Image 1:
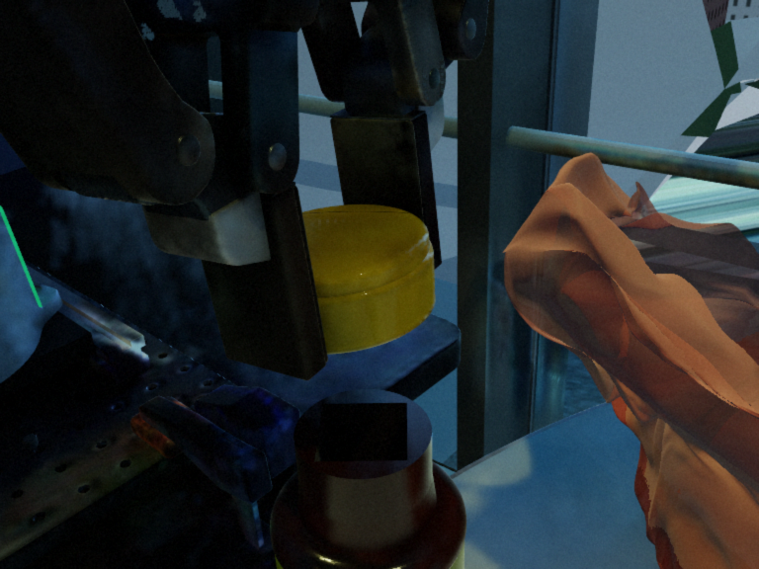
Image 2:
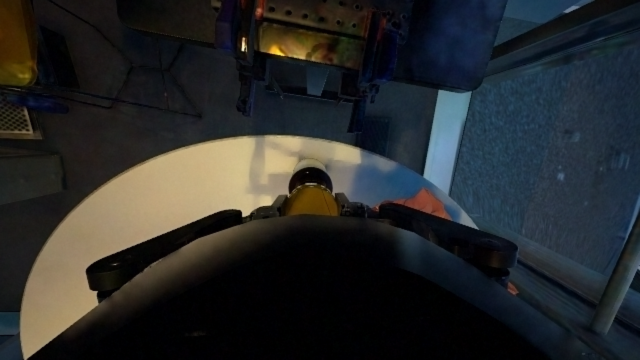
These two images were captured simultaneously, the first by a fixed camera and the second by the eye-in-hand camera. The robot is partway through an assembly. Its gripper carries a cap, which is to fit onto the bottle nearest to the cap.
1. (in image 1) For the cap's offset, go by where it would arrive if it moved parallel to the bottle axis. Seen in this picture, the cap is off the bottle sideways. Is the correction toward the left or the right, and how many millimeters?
Toward the right, 2.6 mm
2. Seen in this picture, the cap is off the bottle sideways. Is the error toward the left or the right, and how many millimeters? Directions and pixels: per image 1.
Toward the left, 2.6 mm
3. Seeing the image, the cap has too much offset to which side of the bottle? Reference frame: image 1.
The left
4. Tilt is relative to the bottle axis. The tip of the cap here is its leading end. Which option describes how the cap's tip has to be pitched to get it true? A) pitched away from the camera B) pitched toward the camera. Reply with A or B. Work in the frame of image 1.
A
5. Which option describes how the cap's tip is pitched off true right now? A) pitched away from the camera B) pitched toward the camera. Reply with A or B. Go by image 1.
B
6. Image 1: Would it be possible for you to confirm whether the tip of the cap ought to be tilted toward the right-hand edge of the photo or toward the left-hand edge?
It ought to be tilted toward the left-hand edge.
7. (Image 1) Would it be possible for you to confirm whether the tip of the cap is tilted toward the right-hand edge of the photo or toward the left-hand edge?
It is tilted toward the right-hand edge.
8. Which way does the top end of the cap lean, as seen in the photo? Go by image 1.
Left
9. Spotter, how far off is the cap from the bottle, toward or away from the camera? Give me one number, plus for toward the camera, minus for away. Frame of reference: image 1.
-1.1 mm
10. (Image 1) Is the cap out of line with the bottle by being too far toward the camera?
No
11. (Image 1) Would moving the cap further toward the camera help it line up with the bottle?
Yes
